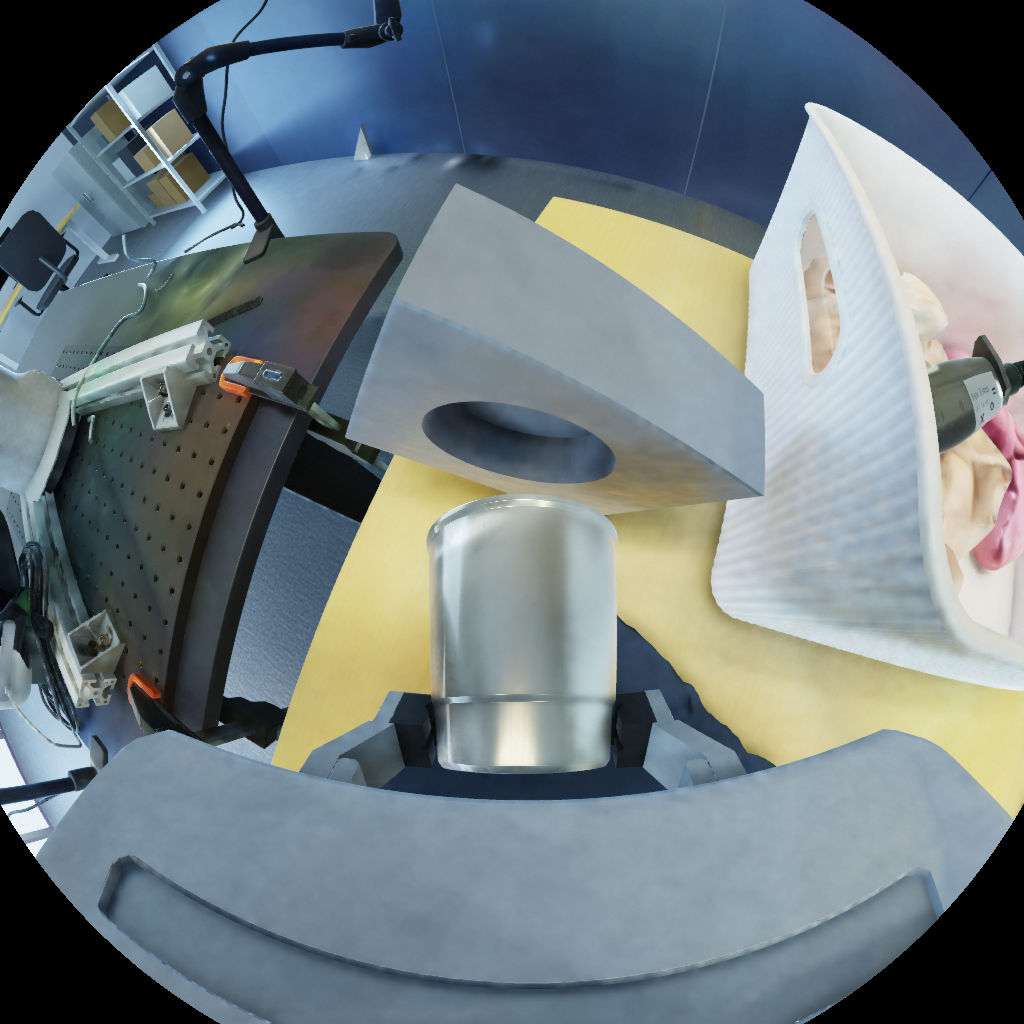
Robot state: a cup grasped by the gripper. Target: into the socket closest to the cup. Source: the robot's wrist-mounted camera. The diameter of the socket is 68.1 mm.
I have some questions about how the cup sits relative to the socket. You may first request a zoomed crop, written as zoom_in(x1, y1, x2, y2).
zoom_in(300, 300, 880, 880)
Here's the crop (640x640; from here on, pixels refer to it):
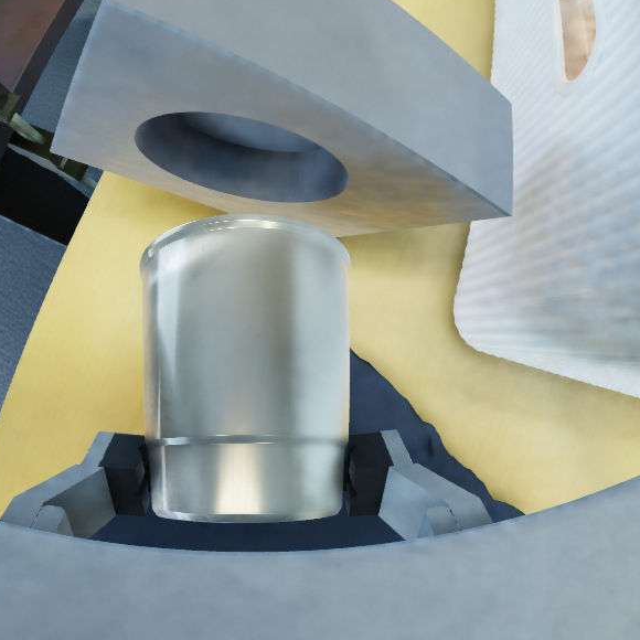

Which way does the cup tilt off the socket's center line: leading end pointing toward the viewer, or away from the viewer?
away

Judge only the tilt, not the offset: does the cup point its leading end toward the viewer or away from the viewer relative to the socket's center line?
away

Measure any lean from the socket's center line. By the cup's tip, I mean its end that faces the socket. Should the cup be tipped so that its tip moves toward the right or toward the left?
Its tip should move toward the right.

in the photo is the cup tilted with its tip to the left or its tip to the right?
left

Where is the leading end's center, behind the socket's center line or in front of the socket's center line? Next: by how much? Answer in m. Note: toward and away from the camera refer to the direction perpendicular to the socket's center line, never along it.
behind, 0.0044 m

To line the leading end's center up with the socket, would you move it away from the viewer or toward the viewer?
toward

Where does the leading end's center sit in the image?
x=245, y=273

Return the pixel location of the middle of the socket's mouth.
x=239, y=165

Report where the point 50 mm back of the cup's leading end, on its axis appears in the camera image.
x=246, y=439

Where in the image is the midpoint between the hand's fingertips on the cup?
x=247, y=452

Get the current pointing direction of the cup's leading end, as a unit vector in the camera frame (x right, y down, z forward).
[0.00, -0.84, 0.55]

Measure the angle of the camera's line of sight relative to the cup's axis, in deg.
62 deg

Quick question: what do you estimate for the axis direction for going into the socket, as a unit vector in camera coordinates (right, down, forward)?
[0.21, -0.96, 0.20]

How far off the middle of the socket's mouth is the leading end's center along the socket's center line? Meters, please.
0.0321 m

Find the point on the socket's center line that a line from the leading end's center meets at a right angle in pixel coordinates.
x=217, y=265

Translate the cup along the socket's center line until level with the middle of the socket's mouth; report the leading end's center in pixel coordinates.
x=265, y=176
